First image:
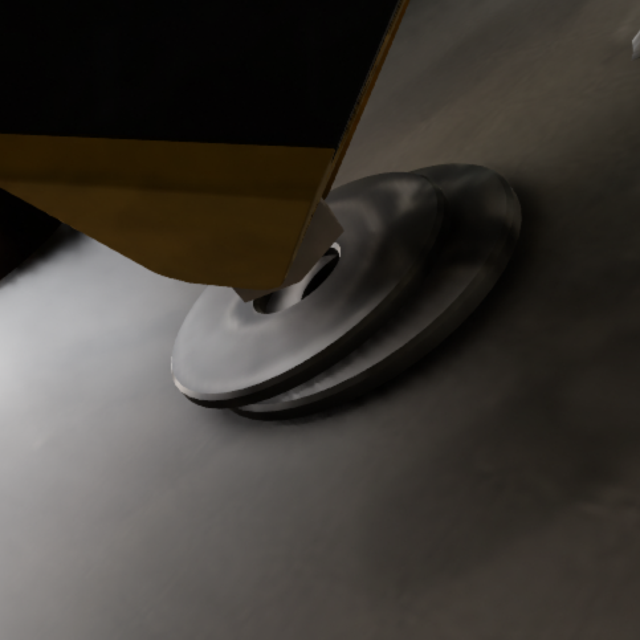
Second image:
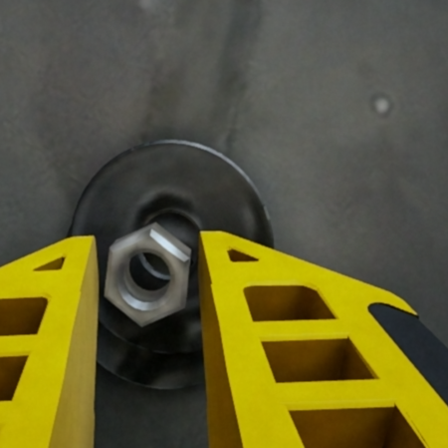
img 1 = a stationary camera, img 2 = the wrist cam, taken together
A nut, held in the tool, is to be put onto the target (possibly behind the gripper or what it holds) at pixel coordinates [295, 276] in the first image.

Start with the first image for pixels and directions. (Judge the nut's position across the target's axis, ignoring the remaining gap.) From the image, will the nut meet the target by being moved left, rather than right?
Yes
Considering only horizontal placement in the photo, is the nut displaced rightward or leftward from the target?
It's displaced rightward.
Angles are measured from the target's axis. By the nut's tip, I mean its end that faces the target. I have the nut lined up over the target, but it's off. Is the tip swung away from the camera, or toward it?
Away from the camera.
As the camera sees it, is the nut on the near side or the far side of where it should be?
the near side
